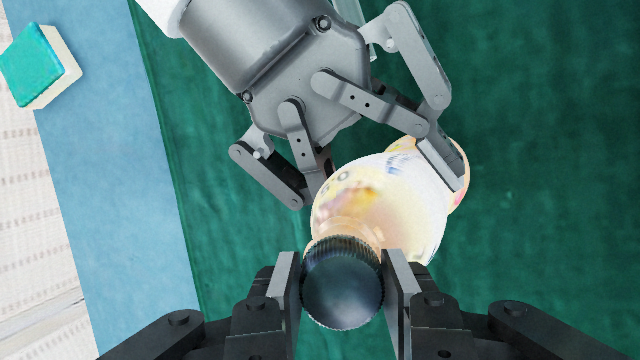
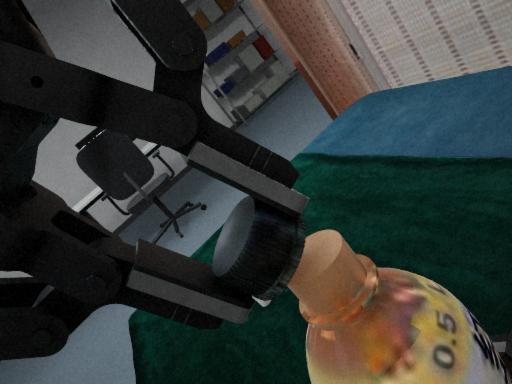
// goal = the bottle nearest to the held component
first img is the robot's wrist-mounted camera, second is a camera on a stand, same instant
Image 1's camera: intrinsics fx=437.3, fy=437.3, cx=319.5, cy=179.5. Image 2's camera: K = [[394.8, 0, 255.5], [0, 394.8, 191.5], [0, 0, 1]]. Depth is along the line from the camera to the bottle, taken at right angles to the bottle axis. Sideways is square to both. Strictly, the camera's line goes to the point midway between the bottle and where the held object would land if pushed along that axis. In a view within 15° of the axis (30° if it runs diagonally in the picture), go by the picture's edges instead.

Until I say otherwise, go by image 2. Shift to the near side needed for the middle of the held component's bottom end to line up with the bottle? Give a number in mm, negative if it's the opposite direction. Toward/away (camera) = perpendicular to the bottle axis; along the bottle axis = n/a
-2

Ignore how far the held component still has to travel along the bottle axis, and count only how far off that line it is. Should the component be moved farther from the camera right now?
Yes

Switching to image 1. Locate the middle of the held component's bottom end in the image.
[340, 272]

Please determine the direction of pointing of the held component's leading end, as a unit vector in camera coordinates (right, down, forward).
[0.02, -0.20, 0.98]

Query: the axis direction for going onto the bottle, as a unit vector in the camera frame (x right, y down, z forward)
[0.42, -0.21, 0.88]

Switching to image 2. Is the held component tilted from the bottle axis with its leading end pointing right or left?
Right

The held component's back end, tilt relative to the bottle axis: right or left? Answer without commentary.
Left

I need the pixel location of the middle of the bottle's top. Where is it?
[309, 255]

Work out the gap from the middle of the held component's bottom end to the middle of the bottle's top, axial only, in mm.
9 mm

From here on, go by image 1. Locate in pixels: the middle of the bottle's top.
[330, 265]

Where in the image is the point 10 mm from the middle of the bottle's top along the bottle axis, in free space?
[320, 275]

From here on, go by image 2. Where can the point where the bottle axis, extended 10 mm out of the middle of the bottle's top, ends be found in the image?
[292, 234]

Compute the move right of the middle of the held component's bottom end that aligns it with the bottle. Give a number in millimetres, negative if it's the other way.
8

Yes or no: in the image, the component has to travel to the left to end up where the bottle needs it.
No

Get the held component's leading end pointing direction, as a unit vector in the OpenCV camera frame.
[0.85, 0.41, 0.32]

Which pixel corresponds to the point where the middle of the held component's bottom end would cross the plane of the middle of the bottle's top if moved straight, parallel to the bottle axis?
[294, 273]

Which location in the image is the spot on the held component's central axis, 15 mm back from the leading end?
[238, 237]

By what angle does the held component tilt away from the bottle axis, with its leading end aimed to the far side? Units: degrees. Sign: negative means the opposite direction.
1

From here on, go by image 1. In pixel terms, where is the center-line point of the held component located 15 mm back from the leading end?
[341, 290]

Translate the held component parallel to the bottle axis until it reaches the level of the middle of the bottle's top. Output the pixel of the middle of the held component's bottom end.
[349, 263]

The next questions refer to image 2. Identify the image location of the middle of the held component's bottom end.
[278, 255]

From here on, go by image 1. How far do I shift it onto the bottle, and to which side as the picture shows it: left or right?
4 mm to the left

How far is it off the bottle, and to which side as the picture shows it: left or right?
4 mm to the right
